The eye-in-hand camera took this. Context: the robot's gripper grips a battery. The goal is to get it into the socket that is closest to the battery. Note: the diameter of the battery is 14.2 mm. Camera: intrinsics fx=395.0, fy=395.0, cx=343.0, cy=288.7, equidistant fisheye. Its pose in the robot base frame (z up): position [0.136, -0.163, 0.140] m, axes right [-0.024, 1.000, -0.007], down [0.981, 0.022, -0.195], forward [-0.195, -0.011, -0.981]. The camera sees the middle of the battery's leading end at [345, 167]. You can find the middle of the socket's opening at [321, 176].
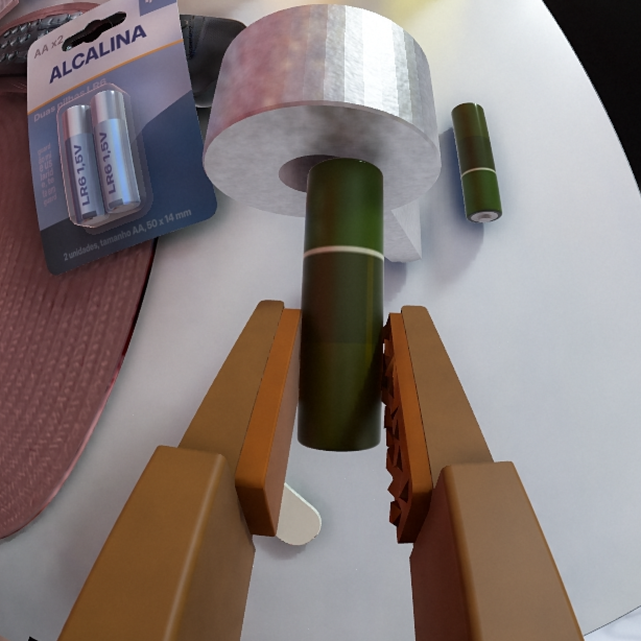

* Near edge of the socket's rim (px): [320, 154]
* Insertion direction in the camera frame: [0.01, -0.98, 0.20]
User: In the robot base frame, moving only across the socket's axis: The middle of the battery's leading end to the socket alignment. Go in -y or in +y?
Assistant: -y
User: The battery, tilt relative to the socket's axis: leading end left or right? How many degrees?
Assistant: Right, 1°
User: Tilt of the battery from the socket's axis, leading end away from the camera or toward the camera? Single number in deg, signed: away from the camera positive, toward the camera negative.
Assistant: -1
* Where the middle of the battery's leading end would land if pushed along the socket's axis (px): [345, 163]
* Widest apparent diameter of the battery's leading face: 69 px
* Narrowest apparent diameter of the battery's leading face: 32 px
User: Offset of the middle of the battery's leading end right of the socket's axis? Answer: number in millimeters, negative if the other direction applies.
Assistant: +4.8
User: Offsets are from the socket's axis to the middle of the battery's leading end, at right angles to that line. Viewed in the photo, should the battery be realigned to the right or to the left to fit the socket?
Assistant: Left
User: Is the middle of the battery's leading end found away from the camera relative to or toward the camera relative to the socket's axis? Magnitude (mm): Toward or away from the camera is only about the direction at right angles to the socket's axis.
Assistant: Toward, 5.4 mm
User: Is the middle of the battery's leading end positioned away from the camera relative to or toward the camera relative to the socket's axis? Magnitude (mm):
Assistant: Toward, 5.4 mm
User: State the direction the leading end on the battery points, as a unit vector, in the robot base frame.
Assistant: [-1.00, 0.00, 0.01]
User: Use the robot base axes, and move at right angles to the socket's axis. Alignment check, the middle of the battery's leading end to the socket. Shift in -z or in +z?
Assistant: -z
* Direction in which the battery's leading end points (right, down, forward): [0.02, -0.98, 0.18]
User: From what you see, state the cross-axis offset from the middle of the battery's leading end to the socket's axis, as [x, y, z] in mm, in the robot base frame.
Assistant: [0.1, -5.0, -5.2]
